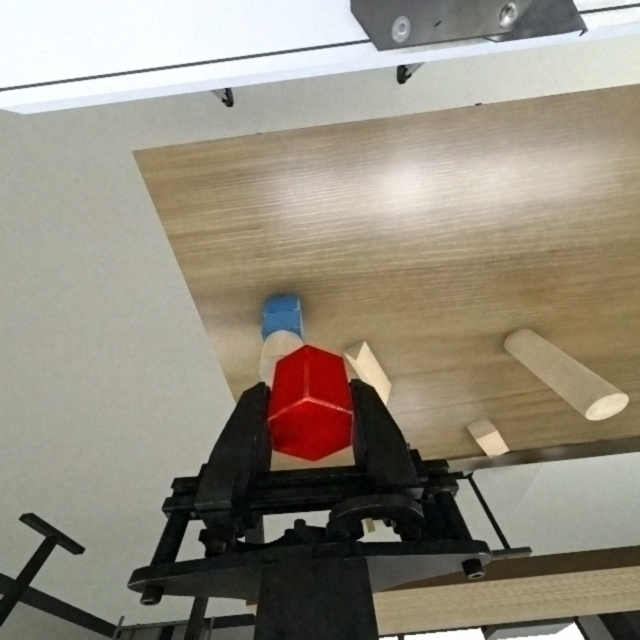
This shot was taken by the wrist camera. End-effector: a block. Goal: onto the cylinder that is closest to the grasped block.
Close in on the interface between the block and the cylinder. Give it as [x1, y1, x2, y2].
[210, 260, 410, 460]
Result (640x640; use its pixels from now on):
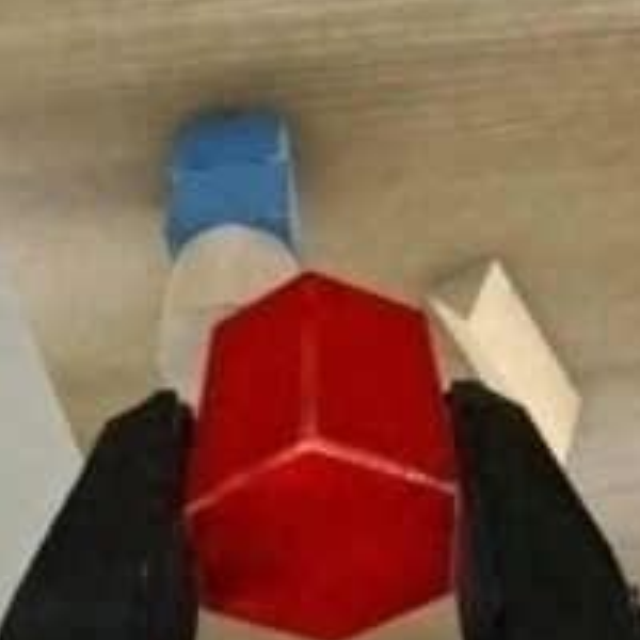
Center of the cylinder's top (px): [226, 360]
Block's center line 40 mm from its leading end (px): [323, 555]
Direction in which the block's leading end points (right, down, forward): [-0.04, -0.46, 0.89]
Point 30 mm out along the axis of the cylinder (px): [210, 481]
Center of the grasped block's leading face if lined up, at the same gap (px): [220, 411]
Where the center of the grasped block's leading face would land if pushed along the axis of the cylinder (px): [321, 316]
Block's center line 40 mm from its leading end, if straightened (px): [325, 563]

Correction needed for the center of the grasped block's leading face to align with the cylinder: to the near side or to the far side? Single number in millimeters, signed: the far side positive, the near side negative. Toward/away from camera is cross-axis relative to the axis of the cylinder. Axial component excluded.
+12.5

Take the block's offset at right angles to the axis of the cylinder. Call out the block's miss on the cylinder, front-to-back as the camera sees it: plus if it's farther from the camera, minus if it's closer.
-12.5 mm

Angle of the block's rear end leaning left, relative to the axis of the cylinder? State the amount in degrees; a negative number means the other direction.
+0.7

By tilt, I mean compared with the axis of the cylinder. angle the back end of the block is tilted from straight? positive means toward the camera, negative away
+2.4°

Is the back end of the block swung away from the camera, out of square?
No

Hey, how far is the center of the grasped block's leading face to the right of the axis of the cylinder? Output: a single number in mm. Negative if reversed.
+18.3
